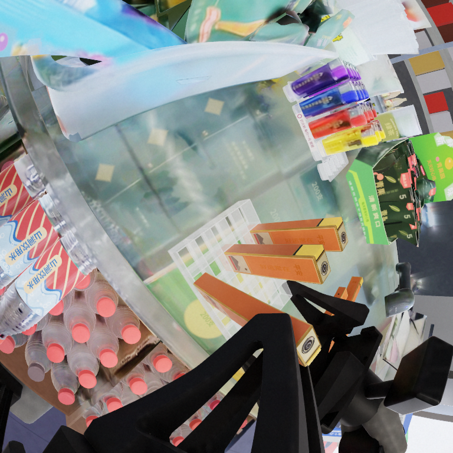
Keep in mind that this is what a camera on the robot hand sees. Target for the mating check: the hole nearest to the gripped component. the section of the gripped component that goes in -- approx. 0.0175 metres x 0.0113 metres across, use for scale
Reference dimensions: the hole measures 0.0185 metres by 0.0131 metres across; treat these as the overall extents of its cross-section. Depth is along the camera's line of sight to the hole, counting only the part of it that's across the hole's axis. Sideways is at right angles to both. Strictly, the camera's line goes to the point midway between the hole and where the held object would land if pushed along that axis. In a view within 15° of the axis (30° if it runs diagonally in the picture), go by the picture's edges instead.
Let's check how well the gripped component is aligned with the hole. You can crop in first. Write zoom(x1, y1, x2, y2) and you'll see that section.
zoom(170, 220, 290, 340)
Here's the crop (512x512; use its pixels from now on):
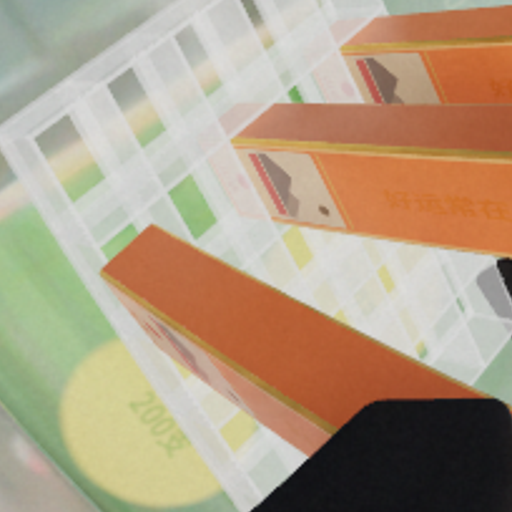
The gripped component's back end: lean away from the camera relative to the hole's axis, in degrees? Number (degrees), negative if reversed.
-0.8
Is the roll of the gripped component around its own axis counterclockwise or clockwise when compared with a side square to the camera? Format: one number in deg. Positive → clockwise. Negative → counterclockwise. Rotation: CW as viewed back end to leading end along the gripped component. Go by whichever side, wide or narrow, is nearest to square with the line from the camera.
16.0
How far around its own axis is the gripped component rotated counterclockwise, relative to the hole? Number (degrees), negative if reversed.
6.6
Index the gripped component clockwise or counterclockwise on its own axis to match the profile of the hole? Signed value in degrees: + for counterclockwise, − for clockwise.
-6.6
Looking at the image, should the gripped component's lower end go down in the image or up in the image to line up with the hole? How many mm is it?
2.7 mm up
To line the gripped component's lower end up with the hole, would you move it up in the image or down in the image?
Up
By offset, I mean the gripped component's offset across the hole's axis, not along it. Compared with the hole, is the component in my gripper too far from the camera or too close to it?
It's too close to the camera.
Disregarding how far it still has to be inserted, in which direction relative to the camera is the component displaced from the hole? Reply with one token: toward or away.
toward
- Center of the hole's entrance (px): (161, 269)
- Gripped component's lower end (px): (154, 286)
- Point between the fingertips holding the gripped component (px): (474, 459)
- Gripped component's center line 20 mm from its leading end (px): (225, 331)
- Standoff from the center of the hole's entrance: 3.0 mm
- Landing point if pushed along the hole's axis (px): (144, 282)
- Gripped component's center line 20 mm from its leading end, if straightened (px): (234, 311)
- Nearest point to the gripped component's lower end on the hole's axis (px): (172, 272)
